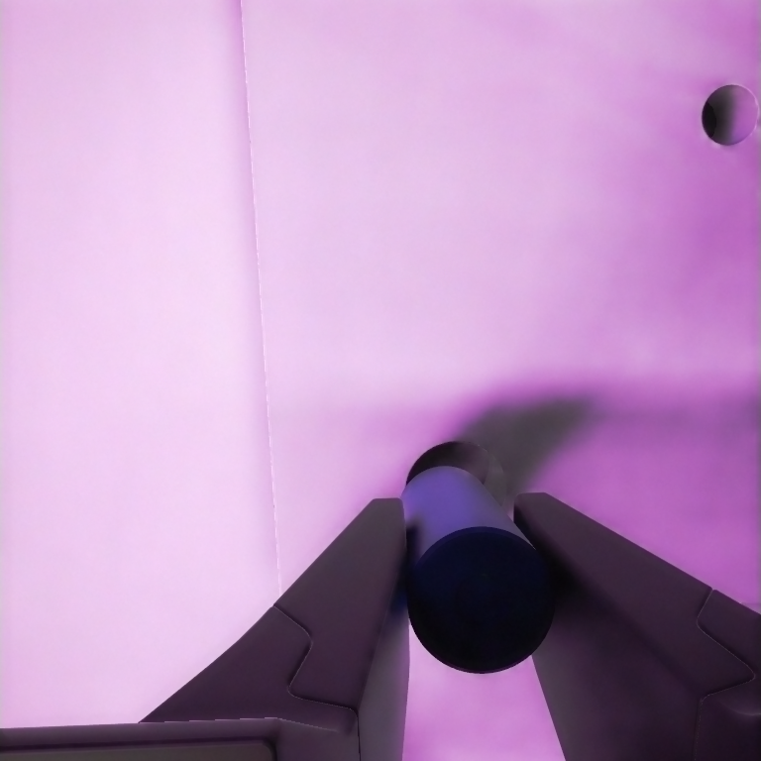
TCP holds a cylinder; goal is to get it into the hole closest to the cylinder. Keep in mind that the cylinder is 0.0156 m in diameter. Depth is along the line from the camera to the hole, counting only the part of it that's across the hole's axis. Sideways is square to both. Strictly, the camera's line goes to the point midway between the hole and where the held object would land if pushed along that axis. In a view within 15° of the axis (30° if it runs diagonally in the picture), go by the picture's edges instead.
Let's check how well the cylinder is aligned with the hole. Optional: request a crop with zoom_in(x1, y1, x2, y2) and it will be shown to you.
zoom_in(290, 341, 710, 761)
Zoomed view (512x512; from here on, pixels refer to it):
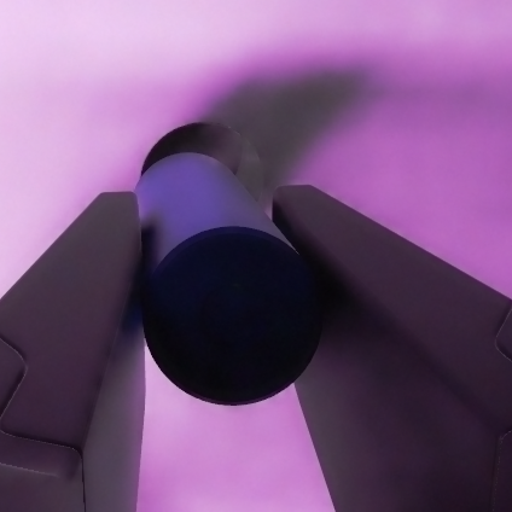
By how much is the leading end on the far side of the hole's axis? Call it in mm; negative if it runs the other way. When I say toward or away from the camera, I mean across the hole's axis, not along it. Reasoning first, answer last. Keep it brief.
Leading end at (188, 209), hole at (202, 181)
Gap along the axis ≈ 2.8 mm
Pushed straight in, it lands at (185, 202)
Its miss has a component of 11.7 px away from the camera
Scale that way ≈ 6.84 px/mm
Offset = 11.7 / 6.84 = 1.7 mm
So: 1.7
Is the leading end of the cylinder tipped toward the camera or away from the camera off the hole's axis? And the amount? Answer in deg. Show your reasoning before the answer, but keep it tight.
If it were straight, the cylinder would be seen about 23° from end-on
It's seen about 12° from end-on
Its back end leans 23 - 12 = 11° toward the camera, so its leading end points away from the camera
So: Away, 11°
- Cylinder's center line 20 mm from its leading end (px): (202, 242)
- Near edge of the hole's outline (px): (178, 128)
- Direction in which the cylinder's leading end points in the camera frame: [0.00, -0.03, 1.00]
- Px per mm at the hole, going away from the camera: 6.9
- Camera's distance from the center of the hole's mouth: 13.8 cm
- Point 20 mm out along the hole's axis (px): (229, 239)
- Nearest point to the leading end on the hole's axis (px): (205, 188)
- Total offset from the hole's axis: 3.7 mm
